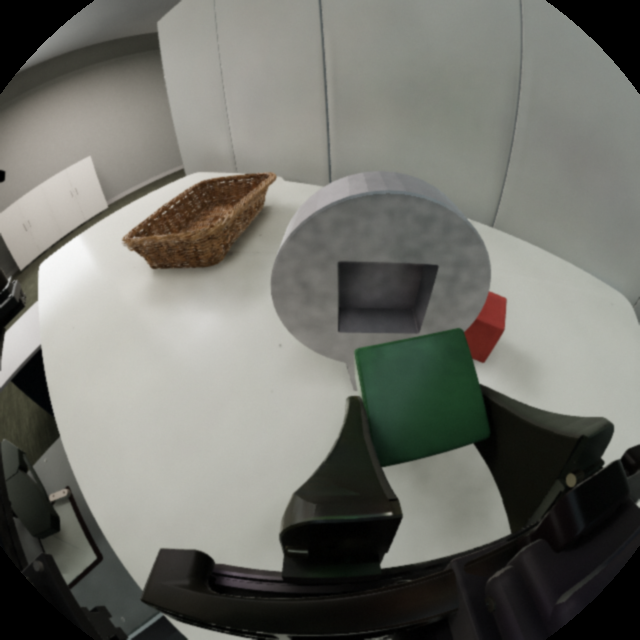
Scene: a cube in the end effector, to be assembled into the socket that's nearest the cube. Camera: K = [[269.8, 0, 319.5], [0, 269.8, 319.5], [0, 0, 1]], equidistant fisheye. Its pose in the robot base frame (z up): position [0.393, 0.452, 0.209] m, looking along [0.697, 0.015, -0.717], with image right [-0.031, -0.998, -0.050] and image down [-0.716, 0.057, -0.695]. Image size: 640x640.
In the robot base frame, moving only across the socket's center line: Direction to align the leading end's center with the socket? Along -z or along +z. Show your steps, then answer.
Move right ≈ -5.3 mm, along [-0.10, -0.96, 0.25]
Move farther from the camera ≈ -8.3 mm, along [-0.03, -0.25, -0.97]
z: -5.3 × 0.25 + -8.3 × -0.97 = 6.7 mm
=> +z

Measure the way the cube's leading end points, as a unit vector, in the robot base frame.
[0.94, 0.09, 0.33]

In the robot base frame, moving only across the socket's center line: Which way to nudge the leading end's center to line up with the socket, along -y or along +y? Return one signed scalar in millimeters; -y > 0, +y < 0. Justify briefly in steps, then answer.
Move right ≈ -5.3 mm, along [-0.10, -0.96, 0.25]
Move farther from the camera ≈ -8.3 mm, along [-0.03, -0.25, -0.97]
y: -5.3 × -0.96 + -8.3 × -0.25 = 7.2 mm
=> -7.2

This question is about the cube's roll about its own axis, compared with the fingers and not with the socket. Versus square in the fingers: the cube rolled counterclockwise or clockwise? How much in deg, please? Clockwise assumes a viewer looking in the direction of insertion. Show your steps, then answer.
Across its leading end, its midline runs from (354, 363) to (446, 344)
Square in the fingers, that would run from (354, 361) to (444, 346)
So it's rolled about 7° counterclockwise
=> Counterclockwise, 7°

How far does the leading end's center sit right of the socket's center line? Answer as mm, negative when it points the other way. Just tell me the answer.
5.3

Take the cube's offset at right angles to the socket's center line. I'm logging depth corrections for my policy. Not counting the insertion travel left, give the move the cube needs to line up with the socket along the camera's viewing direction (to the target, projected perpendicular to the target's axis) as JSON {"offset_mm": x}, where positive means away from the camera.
{"offset_mm": -8.3}

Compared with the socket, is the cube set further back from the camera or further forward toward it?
Further back

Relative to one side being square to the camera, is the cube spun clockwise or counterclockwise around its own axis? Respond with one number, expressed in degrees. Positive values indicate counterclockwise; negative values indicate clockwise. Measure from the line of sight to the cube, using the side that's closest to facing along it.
-13

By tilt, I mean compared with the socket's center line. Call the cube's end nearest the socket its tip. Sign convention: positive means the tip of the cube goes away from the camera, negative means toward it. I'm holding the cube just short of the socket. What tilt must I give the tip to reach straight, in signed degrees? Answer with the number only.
21

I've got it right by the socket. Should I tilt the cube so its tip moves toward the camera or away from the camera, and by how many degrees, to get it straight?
Tip away from the camera, 21°

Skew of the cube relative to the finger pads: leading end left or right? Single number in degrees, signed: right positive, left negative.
-6

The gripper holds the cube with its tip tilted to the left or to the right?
The tip is tilted to the left.

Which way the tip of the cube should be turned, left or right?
It should be turned to the right.

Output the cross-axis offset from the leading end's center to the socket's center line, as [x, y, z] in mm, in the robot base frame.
[0.7, 7.1, 6.7]

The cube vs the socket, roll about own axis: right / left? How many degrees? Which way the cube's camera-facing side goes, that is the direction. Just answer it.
Left, 5°
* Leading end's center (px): (402, 354)
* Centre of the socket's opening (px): (384, 301)
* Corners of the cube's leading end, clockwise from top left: (353, 347), (463, 325), (434, 358), (354, 374)
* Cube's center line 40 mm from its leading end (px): (419, 432)
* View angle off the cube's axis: 76°
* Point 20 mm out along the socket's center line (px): (388, 328)
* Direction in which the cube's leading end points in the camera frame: [-0.14, -0.90, 0.42]
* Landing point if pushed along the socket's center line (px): (395, 310)
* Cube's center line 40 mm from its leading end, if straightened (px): (411, 429)
